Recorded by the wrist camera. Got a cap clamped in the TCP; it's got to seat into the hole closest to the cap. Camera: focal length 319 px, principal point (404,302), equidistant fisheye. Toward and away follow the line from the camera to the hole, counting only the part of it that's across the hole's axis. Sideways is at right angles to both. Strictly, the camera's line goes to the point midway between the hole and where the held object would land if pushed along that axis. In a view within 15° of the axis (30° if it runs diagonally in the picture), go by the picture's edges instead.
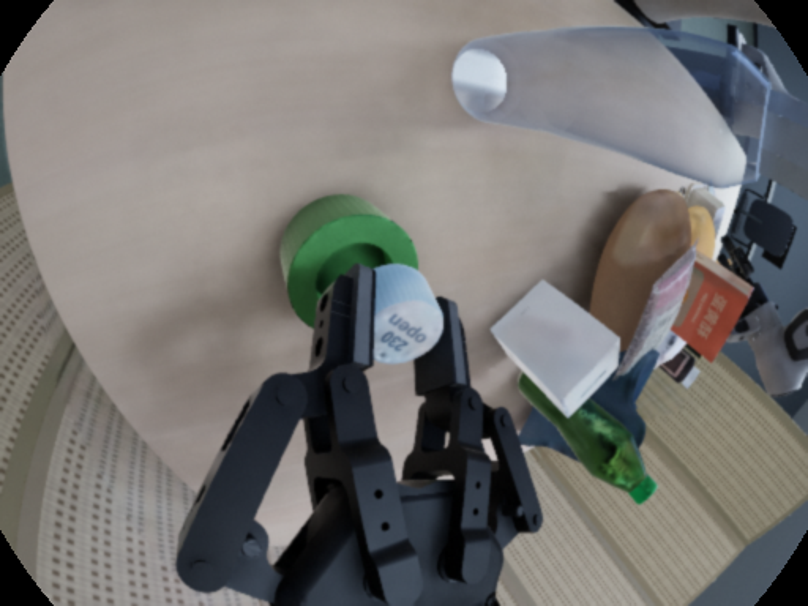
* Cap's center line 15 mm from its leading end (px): (398,322)
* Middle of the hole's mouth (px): (356,281)
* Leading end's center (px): (388,298)

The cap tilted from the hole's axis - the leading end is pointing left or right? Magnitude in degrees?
10° right

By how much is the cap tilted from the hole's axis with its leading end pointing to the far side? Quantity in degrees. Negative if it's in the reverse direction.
0
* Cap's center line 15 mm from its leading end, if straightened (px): (403,318)
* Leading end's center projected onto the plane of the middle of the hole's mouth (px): (371,274)
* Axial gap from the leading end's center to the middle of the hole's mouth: 21.5 mm
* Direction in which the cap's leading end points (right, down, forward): [-0.27, -0.61, 0.74]
